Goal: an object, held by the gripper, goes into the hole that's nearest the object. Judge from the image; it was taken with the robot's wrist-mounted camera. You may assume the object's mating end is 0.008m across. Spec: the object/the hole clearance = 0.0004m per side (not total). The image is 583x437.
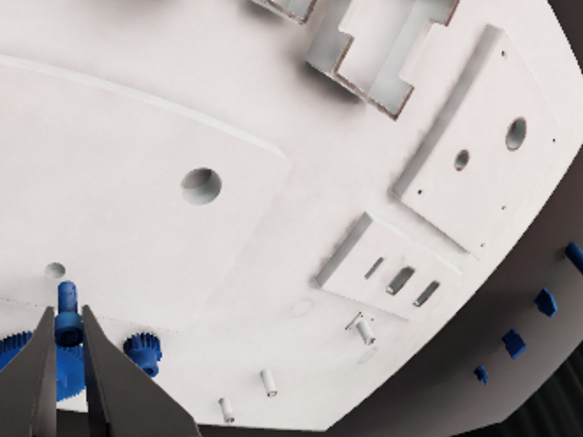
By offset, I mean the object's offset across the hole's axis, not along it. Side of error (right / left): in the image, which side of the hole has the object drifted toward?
Right

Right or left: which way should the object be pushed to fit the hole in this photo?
It should be pushed to the left.

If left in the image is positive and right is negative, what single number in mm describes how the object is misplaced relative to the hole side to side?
-5.4 mm
